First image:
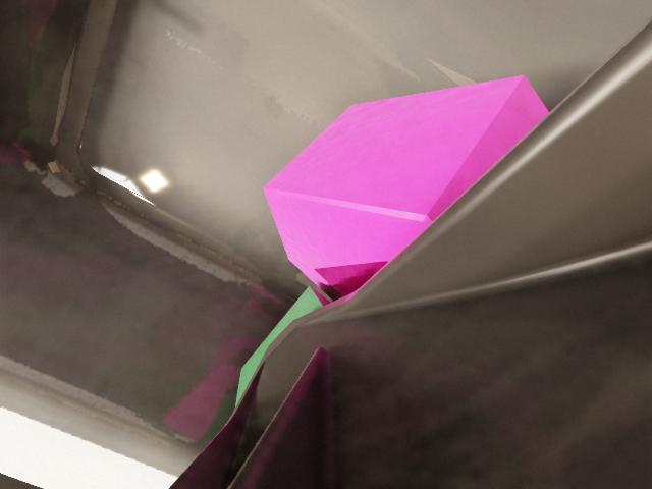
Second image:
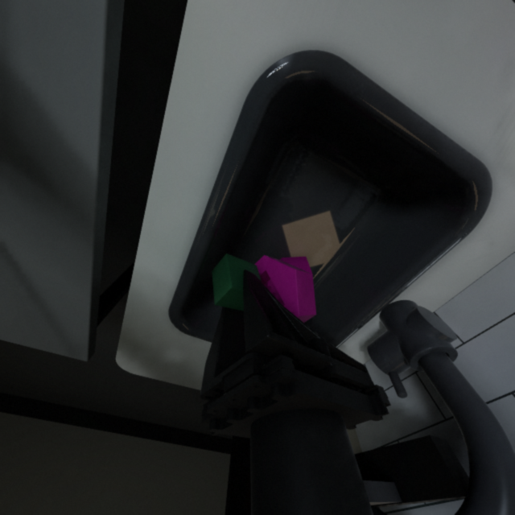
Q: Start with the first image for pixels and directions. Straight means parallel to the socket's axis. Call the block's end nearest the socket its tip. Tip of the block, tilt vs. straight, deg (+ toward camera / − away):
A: 15°
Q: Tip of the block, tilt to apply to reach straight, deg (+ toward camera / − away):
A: -15°
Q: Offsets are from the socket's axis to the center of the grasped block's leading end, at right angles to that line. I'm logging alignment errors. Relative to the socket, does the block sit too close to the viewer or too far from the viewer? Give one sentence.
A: It sits too far from the viewer.
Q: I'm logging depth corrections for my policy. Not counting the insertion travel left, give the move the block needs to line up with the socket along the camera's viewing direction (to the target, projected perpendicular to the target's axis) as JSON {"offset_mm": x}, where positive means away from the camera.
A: {"offset_mm": -11.8}
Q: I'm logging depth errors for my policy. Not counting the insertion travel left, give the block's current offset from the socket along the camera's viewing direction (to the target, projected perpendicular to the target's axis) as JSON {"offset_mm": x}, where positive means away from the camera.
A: {"offset_mm": 11.8}
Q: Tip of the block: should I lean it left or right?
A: Left.
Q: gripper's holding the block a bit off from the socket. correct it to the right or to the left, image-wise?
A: to the right
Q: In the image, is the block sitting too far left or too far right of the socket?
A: Left
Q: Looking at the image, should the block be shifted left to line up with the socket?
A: No
